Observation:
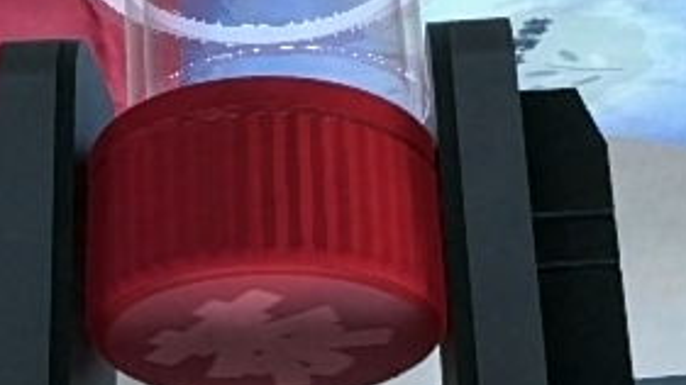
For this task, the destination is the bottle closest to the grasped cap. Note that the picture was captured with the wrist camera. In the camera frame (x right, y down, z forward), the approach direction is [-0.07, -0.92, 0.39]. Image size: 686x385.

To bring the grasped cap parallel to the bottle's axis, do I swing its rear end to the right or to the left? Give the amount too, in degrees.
Right, 2 degrees
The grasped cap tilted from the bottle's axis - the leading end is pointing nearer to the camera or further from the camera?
Further
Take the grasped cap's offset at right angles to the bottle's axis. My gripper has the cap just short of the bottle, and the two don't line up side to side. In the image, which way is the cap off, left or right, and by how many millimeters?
Left, 1.7 mm
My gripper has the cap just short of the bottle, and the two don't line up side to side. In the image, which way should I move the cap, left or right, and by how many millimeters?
Right, 1.7 mm
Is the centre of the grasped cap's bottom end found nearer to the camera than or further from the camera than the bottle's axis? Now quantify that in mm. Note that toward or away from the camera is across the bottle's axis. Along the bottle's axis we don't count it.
Further, 4.3 mm
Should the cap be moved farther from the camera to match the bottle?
No
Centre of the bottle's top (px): (280, 119)
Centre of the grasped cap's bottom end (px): (264, 167)
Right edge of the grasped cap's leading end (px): (438, 162)
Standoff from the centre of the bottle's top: 2.3 mm
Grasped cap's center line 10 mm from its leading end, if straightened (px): (271, 278)
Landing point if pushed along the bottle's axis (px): (262, 142)
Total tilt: 6 degrees
